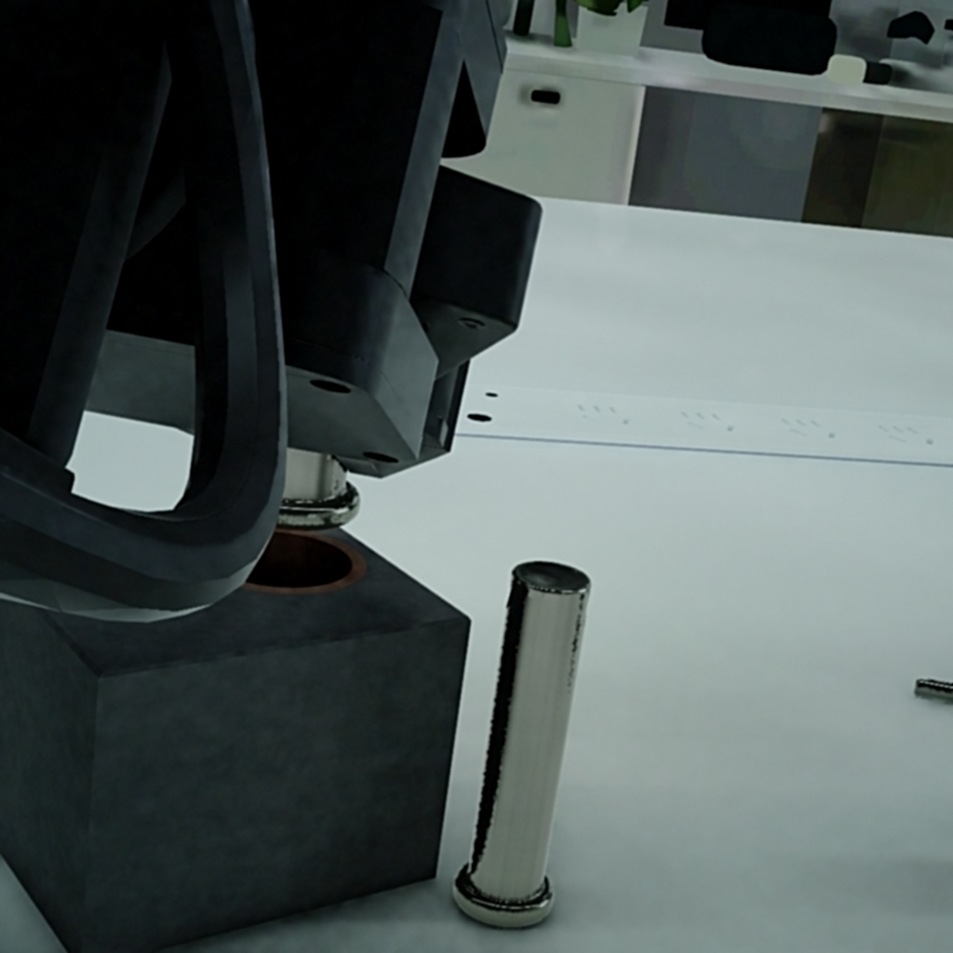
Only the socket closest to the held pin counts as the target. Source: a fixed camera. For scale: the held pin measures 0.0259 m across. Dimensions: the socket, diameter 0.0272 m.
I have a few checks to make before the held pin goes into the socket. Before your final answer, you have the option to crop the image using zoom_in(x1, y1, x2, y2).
zoom_in(160, 350, 420, 610)
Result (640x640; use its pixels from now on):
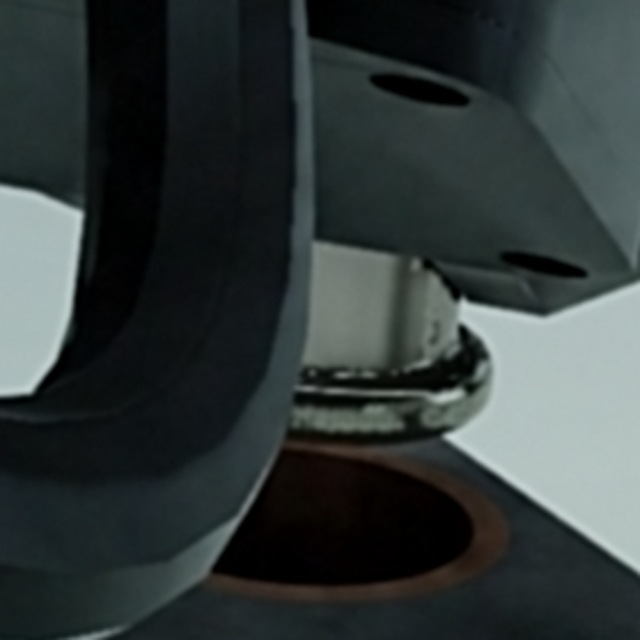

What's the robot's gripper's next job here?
Shift the held pin 0.9 mm left and 2.0 mm closer to the camera. Then push it straight in.
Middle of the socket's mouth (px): (291, 514)
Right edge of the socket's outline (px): (474, 530)
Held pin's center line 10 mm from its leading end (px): (329, 262)
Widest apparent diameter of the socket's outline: 369 px
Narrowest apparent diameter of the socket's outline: 135 px
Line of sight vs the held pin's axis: 70.7 degrees
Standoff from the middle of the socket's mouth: 9.1 mm
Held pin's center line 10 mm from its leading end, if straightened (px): (328, 263)
